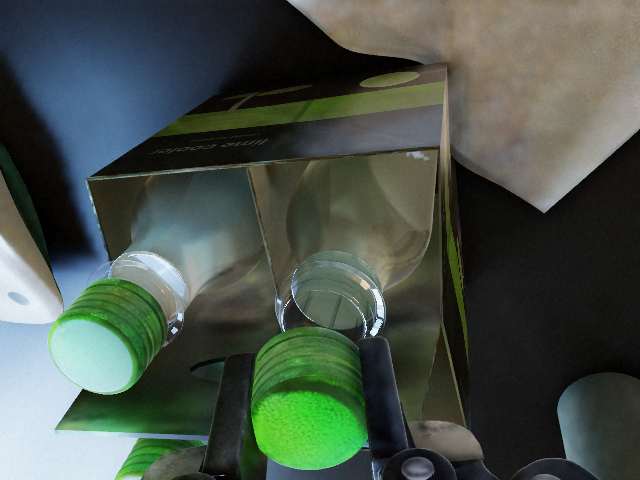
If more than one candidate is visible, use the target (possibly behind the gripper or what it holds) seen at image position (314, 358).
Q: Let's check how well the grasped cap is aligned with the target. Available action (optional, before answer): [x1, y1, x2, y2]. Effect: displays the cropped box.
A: [250, 280, 420, 450]
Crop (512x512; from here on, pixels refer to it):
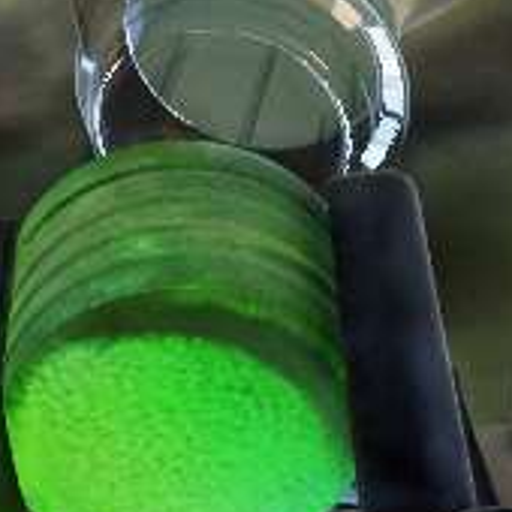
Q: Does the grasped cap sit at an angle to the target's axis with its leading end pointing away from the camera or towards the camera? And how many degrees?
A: 4° away
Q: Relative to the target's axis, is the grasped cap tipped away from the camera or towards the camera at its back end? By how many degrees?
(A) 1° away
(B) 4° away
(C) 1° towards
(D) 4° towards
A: D
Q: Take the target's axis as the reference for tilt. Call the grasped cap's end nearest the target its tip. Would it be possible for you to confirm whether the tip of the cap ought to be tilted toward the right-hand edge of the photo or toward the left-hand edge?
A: It ought to be tilted toward the right-hand edge.
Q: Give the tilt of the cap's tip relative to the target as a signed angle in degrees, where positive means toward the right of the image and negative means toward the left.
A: -11°
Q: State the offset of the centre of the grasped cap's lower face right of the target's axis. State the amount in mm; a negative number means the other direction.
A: 0.1
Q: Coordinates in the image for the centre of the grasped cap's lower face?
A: x=180, y=279
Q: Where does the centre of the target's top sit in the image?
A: x=193, y=235
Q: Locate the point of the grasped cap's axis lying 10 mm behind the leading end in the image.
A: x=181, y=367
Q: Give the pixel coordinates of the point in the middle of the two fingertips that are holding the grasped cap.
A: x=187, y=297
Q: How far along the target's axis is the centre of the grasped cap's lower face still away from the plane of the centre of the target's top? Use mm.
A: 5.1 mm
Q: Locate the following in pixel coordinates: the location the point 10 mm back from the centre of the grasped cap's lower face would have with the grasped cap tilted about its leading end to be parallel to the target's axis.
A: x=152, y=367
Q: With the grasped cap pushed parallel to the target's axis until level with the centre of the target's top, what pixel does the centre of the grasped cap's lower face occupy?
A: x=194, y=238
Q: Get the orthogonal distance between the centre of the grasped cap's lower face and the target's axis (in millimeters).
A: 0.3
